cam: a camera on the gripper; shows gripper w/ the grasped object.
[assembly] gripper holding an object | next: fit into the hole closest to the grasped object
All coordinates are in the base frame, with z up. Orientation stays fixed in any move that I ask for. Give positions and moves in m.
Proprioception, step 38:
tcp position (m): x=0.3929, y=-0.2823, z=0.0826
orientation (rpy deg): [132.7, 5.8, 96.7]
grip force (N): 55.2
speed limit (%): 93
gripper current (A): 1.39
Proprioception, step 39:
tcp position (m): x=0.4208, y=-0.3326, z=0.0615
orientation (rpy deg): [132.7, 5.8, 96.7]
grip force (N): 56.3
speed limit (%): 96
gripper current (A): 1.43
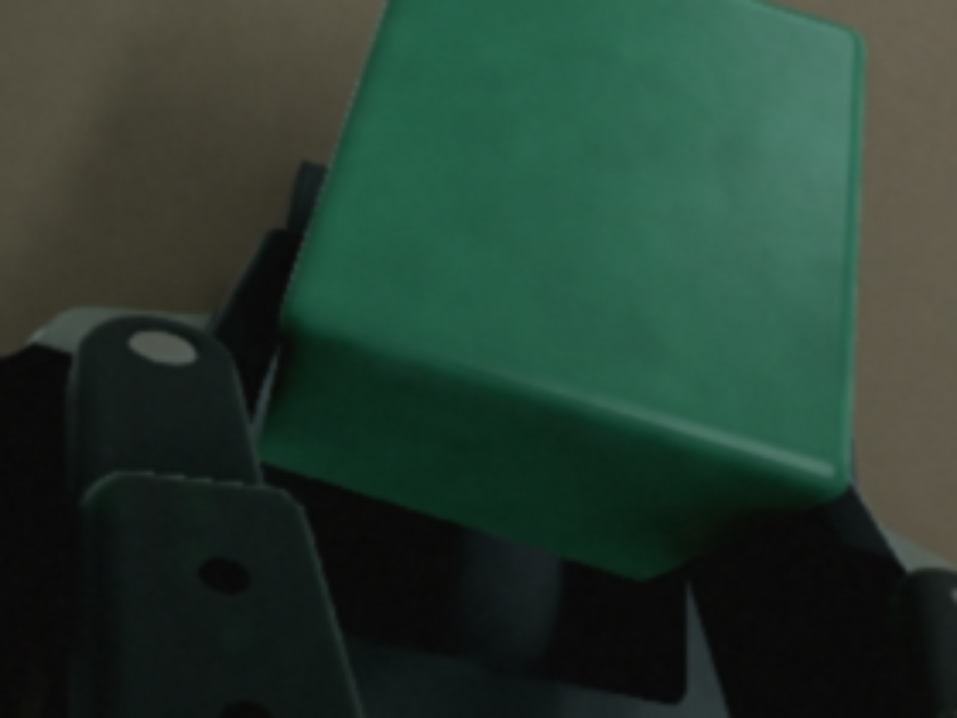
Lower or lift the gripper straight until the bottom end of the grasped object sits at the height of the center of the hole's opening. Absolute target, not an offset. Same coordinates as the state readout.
x=0.4208, y=-0.3326, z=0.0512
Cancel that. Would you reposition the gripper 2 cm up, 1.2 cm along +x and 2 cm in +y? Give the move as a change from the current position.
x=0.0120, y=0.0200, z=0.0200
